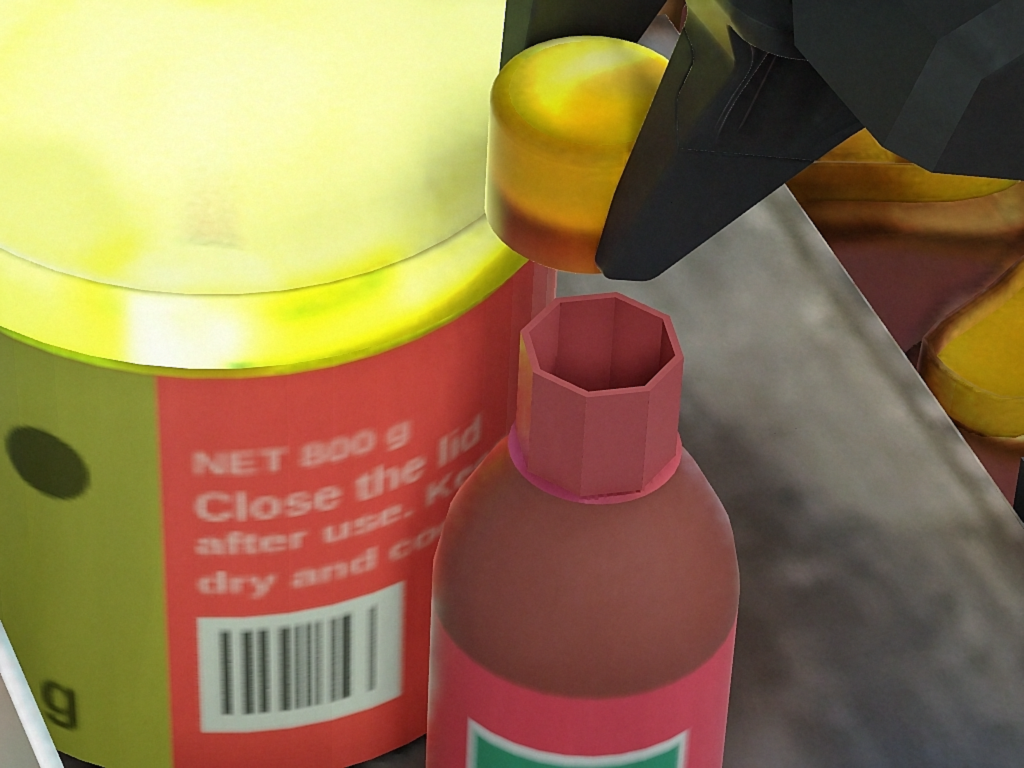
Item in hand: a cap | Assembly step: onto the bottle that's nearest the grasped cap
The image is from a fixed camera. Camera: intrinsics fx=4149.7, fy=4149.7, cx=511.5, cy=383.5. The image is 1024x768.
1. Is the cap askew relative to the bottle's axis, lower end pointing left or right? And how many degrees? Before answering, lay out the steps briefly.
Lower end at x=585, y=216
20 mm back along its center line: x=591, y=123
If it were straight, that would be at x=591, y=122
The difference has a component of 0.6 px right
At about 6.05 px/mm, that's 0.6 / 6.05 = 0.1 mm
Its upper end leans asin(0.1 / 20) = 0° that way
Final answer: 0 degrees
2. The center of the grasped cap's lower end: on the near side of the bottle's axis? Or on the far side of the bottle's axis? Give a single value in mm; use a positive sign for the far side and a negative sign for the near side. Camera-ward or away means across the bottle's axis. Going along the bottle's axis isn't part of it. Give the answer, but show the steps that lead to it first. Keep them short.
Lower end at x=585, y=216, bottle at x=601, y=343
Gap along the axis ≈ 30.1 mm
Pushed straight on, it lands at x=576, y=351
Its miss has a component of 9.4 px to the near side
Scale that way ≈ 3.76 px/mm
Offset = 9.4 / 3.76 = 2.5 mm
Final answer: -2.5
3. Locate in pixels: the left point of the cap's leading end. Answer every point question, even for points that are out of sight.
x=487, y=210
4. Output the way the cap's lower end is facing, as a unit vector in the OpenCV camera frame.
[-0.04, 0.75, 0.67]
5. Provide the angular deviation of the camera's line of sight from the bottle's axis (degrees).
49
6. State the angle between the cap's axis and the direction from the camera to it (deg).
51
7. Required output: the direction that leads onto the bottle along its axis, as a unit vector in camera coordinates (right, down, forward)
[-0.04, 0.75, 0.66]
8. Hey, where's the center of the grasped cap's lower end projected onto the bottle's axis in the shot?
x=611, y=209
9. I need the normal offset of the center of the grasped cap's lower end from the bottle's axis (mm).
5.0
